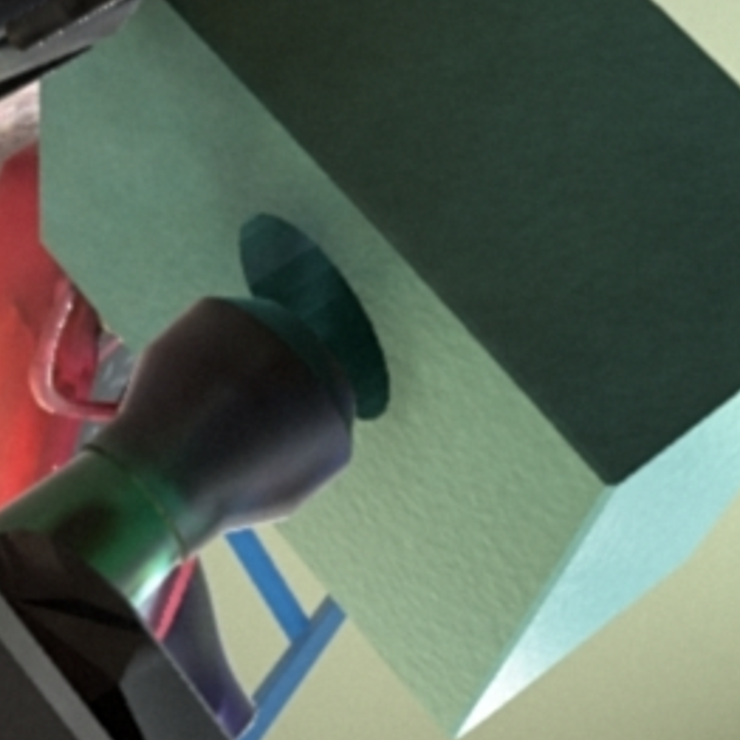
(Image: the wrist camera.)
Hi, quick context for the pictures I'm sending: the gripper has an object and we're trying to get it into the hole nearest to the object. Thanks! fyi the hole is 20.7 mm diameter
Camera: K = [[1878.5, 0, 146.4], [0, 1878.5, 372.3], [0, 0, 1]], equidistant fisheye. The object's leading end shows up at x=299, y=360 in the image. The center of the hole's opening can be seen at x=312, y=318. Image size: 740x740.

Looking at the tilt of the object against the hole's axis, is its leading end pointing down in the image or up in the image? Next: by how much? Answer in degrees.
Up, 7.4°

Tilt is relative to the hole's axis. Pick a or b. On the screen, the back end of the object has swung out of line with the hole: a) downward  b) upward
a

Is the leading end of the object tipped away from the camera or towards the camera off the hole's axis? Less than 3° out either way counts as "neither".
neither

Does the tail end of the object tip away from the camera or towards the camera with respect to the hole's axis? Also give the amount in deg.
Towards, 0.3°

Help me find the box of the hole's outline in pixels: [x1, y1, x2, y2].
[238, 212, 390, 420]

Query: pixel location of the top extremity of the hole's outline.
x=246, y=217

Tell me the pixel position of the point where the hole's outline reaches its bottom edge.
x=377, y=419

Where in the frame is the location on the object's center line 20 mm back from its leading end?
x=129, y=508

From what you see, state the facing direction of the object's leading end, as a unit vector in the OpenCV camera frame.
[0.73, -0.61, 0.31]

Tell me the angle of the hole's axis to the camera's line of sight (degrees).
67.0°

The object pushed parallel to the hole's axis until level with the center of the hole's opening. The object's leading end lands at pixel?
x=329, y=341
